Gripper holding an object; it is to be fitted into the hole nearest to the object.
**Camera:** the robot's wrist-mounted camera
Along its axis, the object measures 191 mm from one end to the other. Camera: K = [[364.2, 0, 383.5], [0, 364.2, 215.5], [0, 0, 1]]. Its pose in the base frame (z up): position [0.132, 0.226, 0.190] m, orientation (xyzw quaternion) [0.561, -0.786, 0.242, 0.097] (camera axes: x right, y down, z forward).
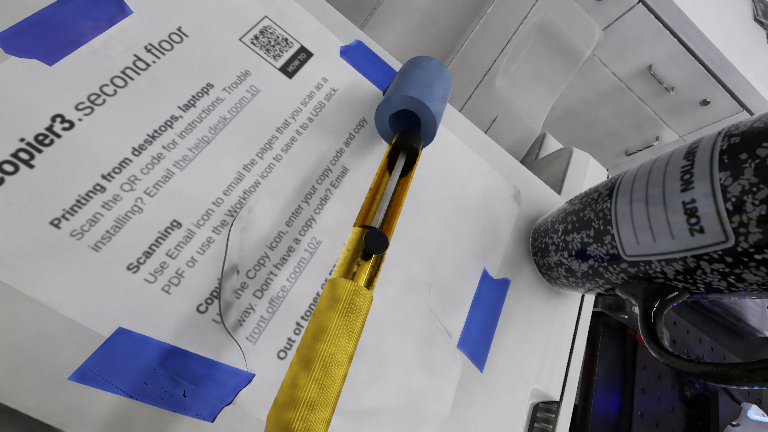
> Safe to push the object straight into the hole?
No. Swing the object's back end 6.1° to the near side, pivoting on its leading end. Move the object 5.4 mm left and 4.3 mm to the near side. Then push it straight in.
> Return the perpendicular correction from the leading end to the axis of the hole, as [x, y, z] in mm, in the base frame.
[5.3, 3.5, 2.7]
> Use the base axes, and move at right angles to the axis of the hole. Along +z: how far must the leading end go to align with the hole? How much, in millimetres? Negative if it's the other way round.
2.7
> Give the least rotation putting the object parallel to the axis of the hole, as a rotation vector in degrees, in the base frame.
[4, 4, -3]
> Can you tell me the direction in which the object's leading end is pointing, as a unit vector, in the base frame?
[0.67, -0.72, -0.17]
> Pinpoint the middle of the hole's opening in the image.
[405, 124]
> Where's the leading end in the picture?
[409, 139]
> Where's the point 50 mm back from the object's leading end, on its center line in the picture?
[382, 207]
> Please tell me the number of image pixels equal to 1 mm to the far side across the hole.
1.5
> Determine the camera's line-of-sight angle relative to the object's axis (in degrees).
42.3°
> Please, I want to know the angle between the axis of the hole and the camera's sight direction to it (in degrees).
34.4°
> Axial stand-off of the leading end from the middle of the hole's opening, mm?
4.9 mm
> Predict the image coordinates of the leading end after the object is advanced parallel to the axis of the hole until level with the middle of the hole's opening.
[411, 134]
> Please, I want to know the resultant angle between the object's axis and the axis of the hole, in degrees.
6.3°
